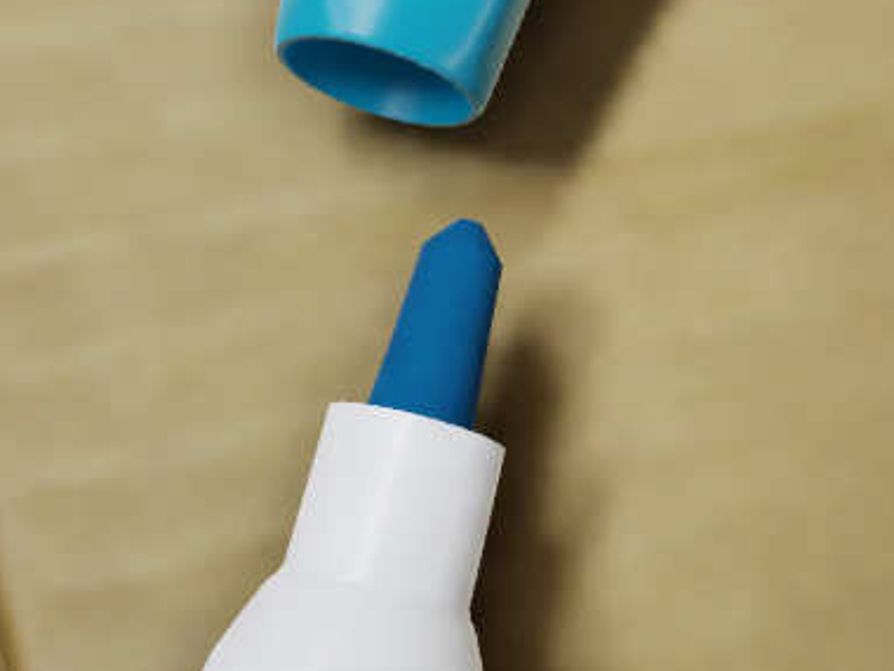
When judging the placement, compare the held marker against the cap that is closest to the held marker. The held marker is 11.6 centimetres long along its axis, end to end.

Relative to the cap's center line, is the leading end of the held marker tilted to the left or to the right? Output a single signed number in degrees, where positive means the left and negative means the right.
1.4

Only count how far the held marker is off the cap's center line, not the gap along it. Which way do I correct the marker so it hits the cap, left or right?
left

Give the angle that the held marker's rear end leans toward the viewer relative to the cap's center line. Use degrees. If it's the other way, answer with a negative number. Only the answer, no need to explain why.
0.9
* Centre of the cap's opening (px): [377, 83]
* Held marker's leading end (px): [470, 223]
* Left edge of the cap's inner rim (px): [283, 53]
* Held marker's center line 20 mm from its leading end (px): [381, 568]
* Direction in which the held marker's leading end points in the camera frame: [0.24, -0.96, 0.11]
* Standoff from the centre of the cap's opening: 6.4 mm
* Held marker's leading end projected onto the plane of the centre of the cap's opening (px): [500, 117]
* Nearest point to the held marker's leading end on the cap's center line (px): [346, 189]
